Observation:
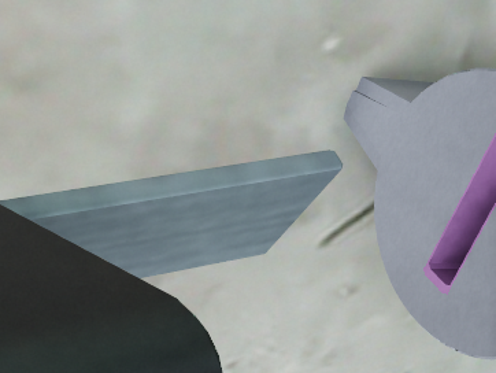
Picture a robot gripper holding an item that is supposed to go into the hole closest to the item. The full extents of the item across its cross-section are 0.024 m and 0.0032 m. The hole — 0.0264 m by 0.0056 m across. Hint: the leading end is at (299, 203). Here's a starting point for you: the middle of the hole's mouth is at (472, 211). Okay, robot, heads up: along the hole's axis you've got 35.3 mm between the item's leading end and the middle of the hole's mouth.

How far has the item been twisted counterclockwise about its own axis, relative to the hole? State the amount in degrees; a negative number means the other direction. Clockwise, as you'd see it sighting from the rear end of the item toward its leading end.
-21
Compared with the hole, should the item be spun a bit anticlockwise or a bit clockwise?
anticlockwise
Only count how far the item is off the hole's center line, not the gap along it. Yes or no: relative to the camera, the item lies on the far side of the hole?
No
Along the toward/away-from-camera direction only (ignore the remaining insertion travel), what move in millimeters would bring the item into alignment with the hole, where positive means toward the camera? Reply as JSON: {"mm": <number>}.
{"mm": -2.6}
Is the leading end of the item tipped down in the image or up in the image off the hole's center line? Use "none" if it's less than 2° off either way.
up
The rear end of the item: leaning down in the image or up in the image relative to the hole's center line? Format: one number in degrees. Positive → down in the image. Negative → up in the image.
9
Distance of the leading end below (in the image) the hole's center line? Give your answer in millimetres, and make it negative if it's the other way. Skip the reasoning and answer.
-0.5
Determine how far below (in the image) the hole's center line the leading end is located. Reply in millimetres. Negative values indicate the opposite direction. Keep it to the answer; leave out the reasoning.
-0.5
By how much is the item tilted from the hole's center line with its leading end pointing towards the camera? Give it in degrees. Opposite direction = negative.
-2
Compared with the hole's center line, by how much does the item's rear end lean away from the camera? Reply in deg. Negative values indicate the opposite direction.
-2
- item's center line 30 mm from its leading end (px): (121, 235)
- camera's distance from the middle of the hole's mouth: 19.4 cm
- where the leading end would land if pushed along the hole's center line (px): (485, 208)
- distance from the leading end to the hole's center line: 2.7 mm
